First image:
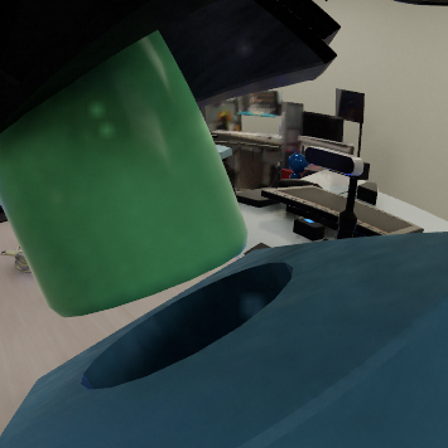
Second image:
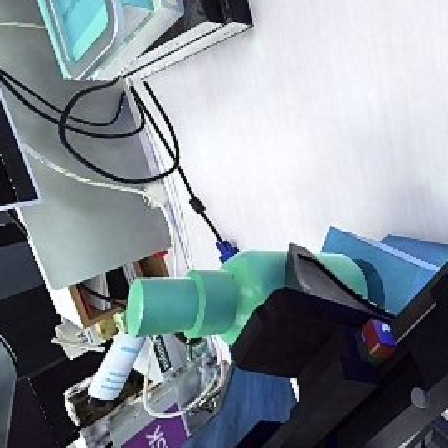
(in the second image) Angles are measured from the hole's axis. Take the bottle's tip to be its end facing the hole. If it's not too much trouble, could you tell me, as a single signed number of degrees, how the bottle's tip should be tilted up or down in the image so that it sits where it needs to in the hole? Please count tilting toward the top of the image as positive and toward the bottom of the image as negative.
-9.2°

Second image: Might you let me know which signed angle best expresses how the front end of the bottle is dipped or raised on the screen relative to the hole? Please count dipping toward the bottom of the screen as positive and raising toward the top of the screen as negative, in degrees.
-9.2°

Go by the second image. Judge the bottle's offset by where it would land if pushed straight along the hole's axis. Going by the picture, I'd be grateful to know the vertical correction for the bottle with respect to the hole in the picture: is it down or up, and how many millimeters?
Down, 3.1 mm

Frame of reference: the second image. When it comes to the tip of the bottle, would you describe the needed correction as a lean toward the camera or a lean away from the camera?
Toward
